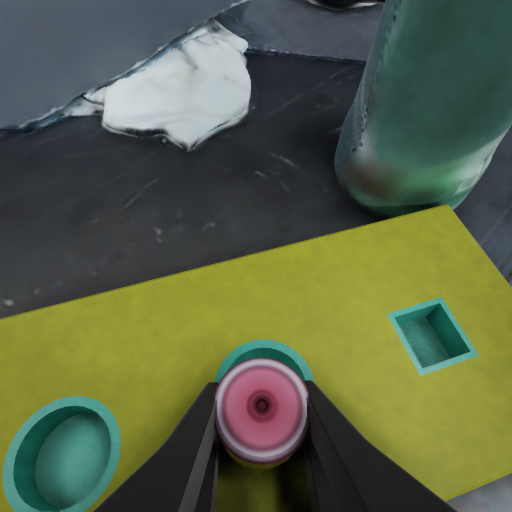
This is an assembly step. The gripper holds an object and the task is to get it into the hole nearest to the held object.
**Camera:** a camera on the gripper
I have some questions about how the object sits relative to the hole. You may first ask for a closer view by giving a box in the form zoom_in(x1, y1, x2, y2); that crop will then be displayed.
zoom_in(80, 212, 380, 512)
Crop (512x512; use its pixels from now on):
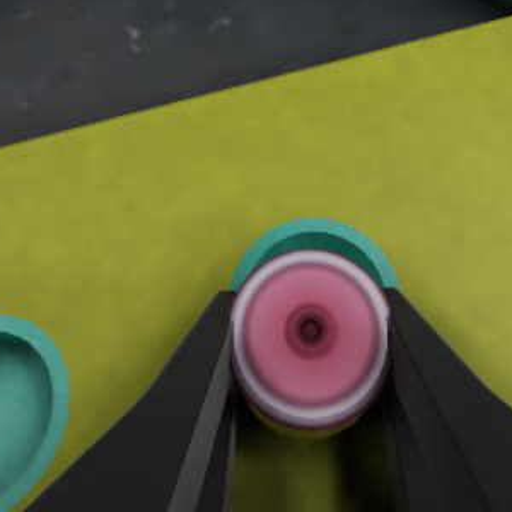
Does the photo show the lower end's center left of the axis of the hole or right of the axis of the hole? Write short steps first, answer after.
Lower end at [308, 354], hole at [315, 301]
Gap along the axis ≈ 2.4 mm
Pushed straight in, it lands at [307, 356]
Its miss has a component of 8.3 px left
Scale that way ≈ 5.53 px/mm
Offset = 8.3 / 5.53 = 1.5 mm
=> left
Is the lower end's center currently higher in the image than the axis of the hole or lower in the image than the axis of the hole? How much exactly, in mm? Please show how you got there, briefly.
Lower end at [308, 354], hole at [315, 301]
Gap along the axis ≈ 2.4 mm
Pushed straight in, it lands at [307, 356]
Its miss has a component of 54.7 px down in the image
Scale that way ≈ 5.88 px/mm
Offset = 54.7 / 5.88 = 9.3 mm
=> 9.3 mm lower
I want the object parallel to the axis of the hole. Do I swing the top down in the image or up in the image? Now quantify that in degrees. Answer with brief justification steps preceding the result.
Lower end at [308, 354]
20 mm back along its center line: [310, 330]
If it were straight, that would be at [312, 333]
The difference has a component of 3.0 px up in the image
At about 7.26 px/mm, that's 3.0 / 7.26 = 0.4 mm
Its top leans asin(0.4 / 20) = 1° that way, so its lower end points down in the image
=> 1° down
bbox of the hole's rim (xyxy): [243, 232, 387, 380]
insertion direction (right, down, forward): [-0.02, 0.53, 0.85]
